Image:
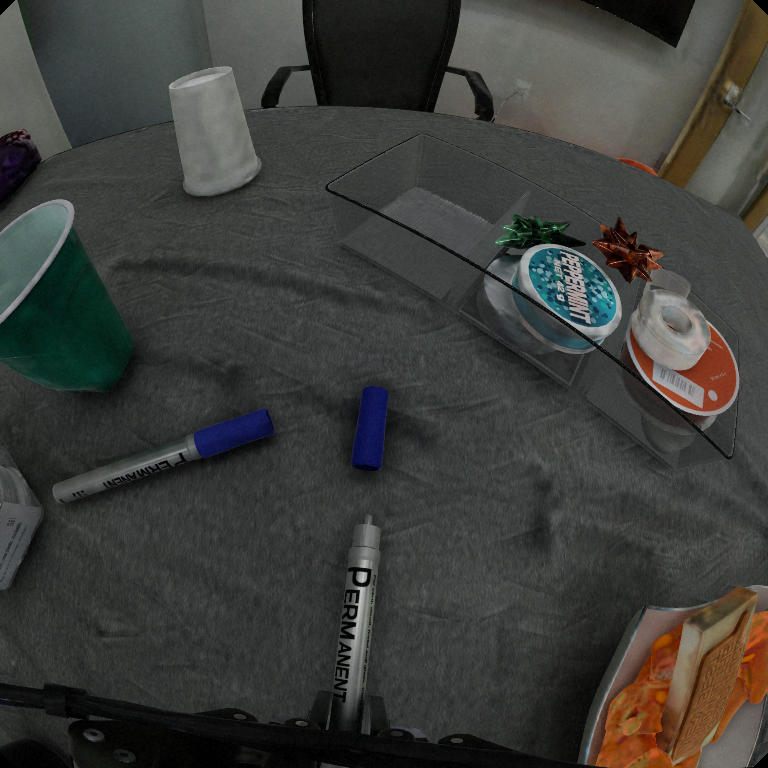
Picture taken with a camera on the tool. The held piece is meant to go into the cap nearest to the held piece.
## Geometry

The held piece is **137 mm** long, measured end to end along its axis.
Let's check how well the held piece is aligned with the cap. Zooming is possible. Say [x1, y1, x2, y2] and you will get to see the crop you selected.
[310, 430, 490, 610]
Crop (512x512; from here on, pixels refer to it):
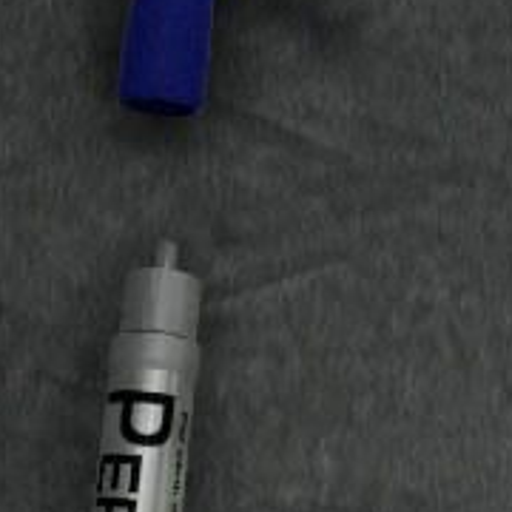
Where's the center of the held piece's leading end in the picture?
[168, 239]
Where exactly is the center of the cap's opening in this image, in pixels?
[158, 107]
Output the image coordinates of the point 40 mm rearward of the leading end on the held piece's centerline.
[142, 461]
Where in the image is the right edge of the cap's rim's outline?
[196, 112]
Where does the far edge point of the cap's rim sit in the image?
[158, 115]
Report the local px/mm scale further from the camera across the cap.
1.1
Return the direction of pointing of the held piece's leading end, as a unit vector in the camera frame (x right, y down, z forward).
[0.09, -0.75, 0.66]
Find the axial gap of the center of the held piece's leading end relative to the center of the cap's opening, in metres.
0.0258 m
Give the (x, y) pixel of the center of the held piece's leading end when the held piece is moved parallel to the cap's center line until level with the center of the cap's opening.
[185, 99]
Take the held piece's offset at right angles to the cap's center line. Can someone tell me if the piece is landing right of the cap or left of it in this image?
It's landing right of it.
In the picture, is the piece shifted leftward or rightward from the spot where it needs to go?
It's shifted rightward.
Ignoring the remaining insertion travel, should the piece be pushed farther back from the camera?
Yes.
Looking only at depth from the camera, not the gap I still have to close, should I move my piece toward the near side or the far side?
Toward the far side.
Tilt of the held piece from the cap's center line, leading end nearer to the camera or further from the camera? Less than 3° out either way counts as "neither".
Further
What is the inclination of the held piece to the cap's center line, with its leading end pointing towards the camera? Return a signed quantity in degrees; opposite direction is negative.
-16
